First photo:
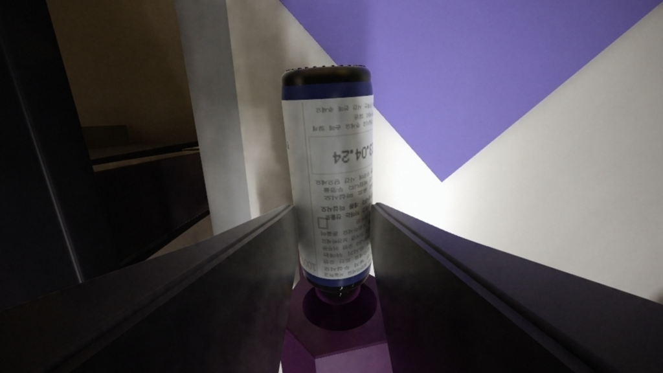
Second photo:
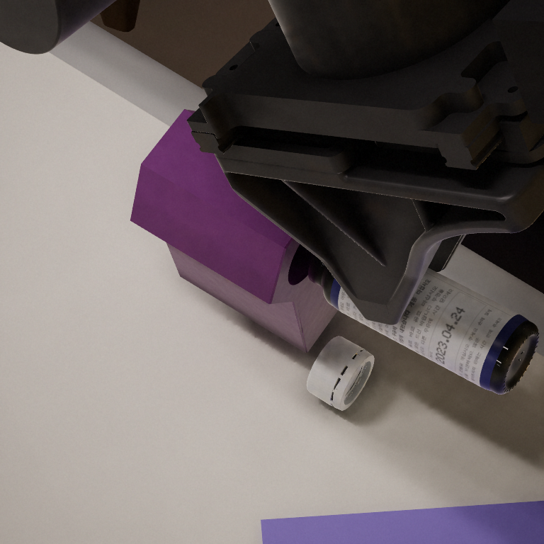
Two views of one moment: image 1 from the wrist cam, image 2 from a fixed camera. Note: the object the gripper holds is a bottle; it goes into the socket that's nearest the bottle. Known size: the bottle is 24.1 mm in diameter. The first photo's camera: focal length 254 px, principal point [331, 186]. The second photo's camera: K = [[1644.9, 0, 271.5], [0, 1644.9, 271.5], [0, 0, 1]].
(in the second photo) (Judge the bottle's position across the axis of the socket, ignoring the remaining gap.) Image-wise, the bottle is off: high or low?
Low
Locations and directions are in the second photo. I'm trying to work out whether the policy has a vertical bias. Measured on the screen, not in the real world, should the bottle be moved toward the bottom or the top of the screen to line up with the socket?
Top
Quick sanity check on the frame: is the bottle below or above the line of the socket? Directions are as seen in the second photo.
Below
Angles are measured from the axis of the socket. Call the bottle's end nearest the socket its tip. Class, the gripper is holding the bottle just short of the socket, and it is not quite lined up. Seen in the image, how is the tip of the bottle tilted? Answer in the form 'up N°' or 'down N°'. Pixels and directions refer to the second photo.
down 3°
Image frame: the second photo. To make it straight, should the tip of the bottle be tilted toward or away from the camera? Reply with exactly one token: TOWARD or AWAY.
TOWARD
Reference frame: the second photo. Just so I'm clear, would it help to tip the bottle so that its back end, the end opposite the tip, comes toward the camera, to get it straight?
No
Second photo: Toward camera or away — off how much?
2 mm away from the camera.
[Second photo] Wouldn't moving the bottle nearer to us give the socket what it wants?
Yes
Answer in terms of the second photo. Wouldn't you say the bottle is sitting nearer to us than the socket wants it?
No
